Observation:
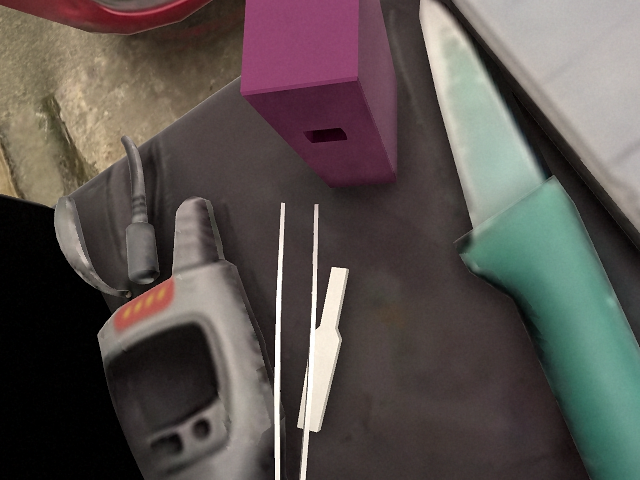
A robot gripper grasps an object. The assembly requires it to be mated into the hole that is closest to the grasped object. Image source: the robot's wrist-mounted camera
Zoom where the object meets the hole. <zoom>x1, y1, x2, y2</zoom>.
<zoom>170, 90, 470, 390</zoom>
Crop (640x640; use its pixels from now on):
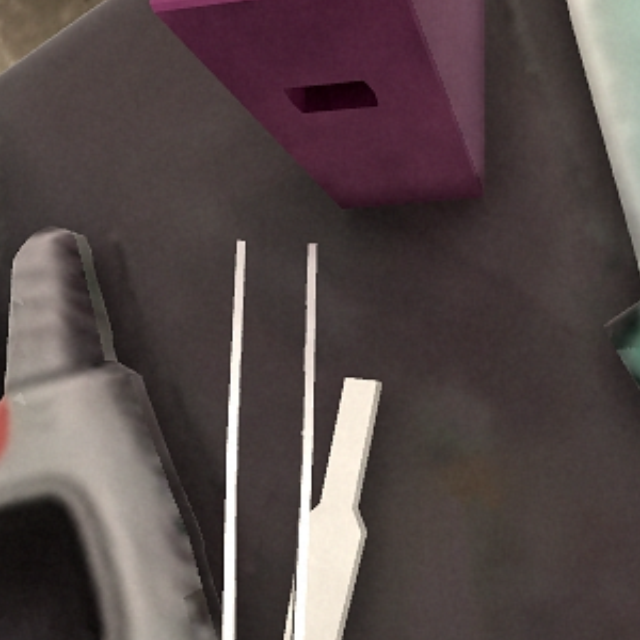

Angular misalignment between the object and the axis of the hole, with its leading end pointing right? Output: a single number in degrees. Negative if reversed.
-1

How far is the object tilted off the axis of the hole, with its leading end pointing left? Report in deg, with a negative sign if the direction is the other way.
1

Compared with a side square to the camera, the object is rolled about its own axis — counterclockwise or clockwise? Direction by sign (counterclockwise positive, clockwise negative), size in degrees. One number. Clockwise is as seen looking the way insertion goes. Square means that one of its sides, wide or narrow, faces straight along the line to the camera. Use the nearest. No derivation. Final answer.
0

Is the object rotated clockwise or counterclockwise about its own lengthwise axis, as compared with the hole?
clockwise

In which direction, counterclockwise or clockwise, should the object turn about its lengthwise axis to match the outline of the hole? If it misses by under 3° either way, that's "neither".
counterclockwise

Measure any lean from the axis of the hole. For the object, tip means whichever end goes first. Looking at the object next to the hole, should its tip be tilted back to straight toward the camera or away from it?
Its tip should be tilted back toward the camera.
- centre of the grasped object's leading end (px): (276, 244)
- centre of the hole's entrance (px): (332, 97)
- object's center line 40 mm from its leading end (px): (264, 617)
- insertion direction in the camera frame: [0.03, -0.99, 0.16]
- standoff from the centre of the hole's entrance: 17.6 mm
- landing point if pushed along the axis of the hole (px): (282, 96)
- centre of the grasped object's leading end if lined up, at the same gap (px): (328, 245)
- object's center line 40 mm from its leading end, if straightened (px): (263, 612)
